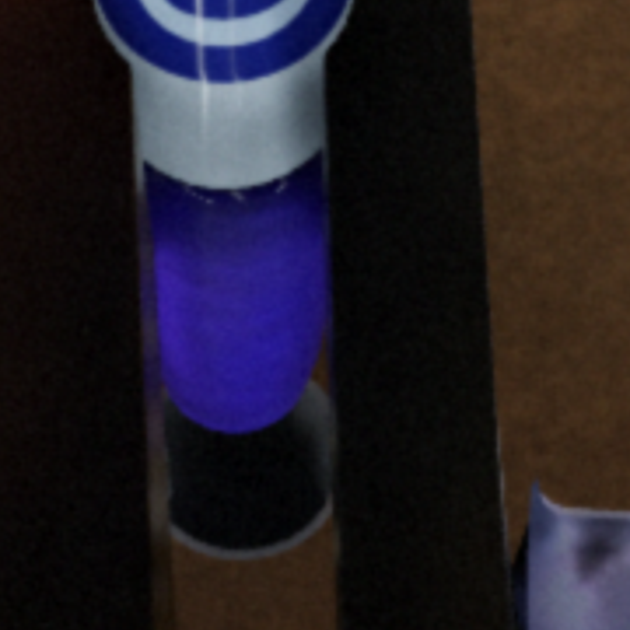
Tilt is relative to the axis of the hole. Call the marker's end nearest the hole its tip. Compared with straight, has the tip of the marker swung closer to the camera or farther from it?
farther
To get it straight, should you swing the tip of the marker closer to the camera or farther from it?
closer
